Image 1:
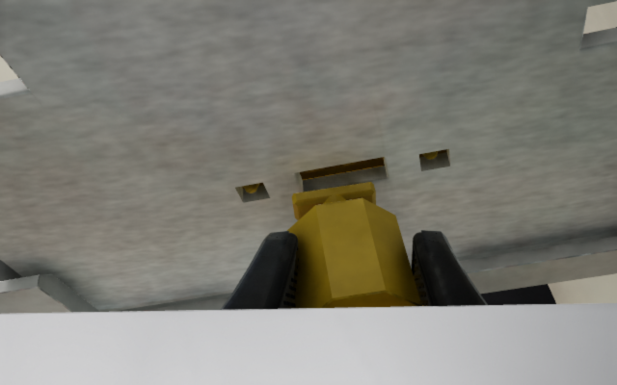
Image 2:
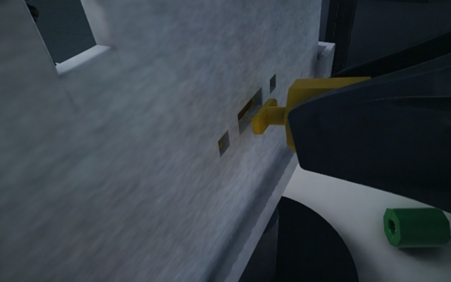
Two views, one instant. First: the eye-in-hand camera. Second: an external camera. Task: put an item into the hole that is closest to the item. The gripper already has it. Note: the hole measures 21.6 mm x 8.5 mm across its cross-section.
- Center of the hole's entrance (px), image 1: (342, 176)
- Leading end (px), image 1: (332, 194)
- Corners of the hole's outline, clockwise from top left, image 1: (295, 174), (382, 158), (387, 179), (303, 194)
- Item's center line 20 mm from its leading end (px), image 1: (346, 258)
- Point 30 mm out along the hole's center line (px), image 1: (354, 285)
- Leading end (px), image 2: (259, 115)
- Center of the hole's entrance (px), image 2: (251, 110)
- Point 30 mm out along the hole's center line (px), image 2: (327, 125)
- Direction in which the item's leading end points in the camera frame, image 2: [-0.89, -0.06, 0.45]
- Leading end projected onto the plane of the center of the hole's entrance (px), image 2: (248, 113)
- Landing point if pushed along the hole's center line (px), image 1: (331, 178)
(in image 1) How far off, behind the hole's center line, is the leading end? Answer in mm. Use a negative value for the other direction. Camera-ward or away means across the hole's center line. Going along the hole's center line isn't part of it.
0.1
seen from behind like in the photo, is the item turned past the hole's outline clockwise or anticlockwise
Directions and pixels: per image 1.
clockwise
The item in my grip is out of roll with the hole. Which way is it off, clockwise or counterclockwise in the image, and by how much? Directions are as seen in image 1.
Clockwise, by 8°.
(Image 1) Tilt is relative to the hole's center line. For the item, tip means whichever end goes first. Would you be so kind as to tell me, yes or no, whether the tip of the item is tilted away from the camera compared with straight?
Yes
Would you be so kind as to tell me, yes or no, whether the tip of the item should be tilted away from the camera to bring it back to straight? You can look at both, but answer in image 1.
No
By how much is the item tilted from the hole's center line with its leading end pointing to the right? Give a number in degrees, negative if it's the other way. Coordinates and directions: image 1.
-4
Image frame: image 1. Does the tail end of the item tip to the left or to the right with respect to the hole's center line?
Right
